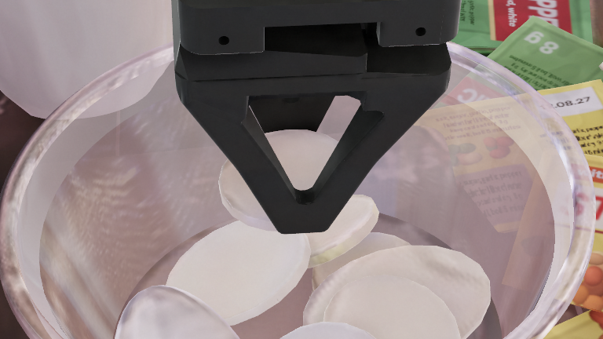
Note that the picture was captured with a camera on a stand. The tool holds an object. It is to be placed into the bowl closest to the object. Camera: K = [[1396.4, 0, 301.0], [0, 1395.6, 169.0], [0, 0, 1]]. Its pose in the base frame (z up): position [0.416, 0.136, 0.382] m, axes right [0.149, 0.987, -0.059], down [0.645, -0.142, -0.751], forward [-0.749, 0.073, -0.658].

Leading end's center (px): x=288, y=185
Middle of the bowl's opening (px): x=293, y=189
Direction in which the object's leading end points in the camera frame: [0.05, 0.71, 0.70]
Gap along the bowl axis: 2.4 mm
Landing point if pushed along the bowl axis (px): x=288, y=191
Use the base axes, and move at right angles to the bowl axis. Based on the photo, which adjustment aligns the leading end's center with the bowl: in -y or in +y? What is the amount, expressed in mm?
+y, 1.5 mm
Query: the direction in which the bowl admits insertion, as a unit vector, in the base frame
[0.00, 0.00, -1.00]
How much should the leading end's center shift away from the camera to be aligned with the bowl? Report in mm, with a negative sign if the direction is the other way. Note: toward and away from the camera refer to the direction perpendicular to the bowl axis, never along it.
0.8
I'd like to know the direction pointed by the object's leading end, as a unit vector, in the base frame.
[-0.06, 0.00, -1.00]
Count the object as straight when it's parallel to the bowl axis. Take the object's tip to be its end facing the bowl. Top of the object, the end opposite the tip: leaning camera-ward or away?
Camera-ward
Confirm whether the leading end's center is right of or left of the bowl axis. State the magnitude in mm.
Left, 1.4 mm
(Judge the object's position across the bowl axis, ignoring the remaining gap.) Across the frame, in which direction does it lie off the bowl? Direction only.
left
